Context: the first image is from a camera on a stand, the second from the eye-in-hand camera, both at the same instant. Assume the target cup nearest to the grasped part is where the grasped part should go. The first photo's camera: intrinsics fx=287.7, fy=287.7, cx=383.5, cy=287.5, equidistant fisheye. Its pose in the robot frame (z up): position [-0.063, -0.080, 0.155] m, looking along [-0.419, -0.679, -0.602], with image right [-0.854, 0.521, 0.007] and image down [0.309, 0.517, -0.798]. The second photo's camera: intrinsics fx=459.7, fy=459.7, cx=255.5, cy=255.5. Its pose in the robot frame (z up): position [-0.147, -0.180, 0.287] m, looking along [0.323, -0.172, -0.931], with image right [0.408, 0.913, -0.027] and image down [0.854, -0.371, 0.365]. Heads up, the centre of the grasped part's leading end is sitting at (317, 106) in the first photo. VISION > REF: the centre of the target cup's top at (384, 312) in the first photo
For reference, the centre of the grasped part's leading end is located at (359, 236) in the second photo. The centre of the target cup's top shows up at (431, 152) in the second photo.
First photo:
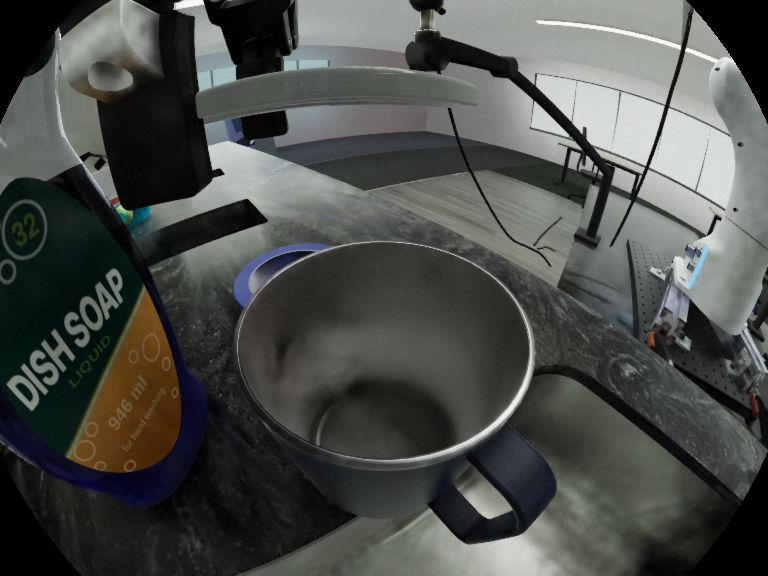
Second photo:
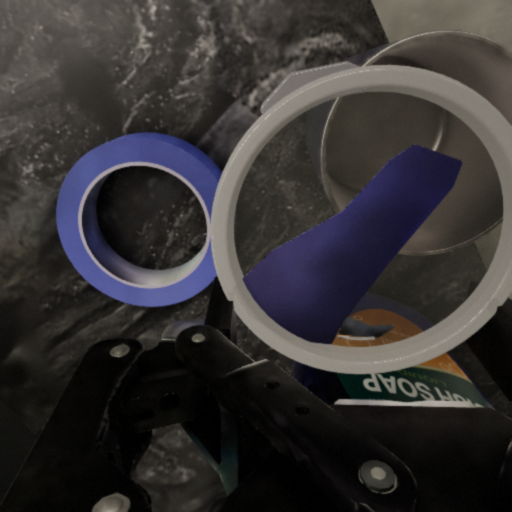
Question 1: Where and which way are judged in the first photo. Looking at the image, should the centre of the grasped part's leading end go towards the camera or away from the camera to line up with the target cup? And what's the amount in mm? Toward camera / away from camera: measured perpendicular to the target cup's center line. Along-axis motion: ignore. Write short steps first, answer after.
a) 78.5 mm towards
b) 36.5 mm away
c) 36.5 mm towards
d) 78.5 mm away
The first photo: leading end at (317, 106), target cup at (384, 312)
The second photo: leading end at (359, 236), target cup at (431, 152)
Let g be the gap along the axis, d the offset away from the first photo's camera, and s the offset to the right in the first photo
s ≈ -16.9 mm
In the first photo it looks 63.2 mm out along the axis: 0.75 g + 0.66 d + 0.09 s = 63.2
In the second photo it looks -6.0 mm out along the axis: 0.35 g - 0.86 d - 0.38 s = -6.0
Solving: g = 54.2 mm, d = 36.5 mm
=> c

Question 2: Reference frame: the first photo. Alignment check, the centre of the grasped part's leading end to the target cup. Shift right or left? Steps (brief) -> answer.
Leading end at (317, 106), target cup at (384, 312)
Gap along the axis ≈ 54.2 mm
Pushed straight on, it lands at (328, 251)
Its miss has a component of 50.5 px left
Scale that way ≈ 2.99 px/mm
Offset = 50.5 / 2.99 = 16.9 mm
=> right

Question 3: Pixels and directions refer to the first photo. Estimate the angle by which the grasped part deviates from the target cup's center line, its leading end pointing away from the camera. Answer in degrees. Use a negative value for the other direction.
0
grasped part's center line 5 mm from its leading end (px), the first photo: (317, 91)
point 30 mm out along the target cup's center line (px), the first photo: (385, 212)
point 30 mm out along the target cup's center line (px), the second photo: (460, 166)
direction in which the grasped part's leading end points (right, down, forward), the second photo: [0.03, -0.36, 0.93]
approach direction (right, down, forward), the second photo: [0.03, -0.36, 0.93]
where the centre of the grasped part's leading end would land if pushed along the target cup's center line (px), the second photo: (335, 193)
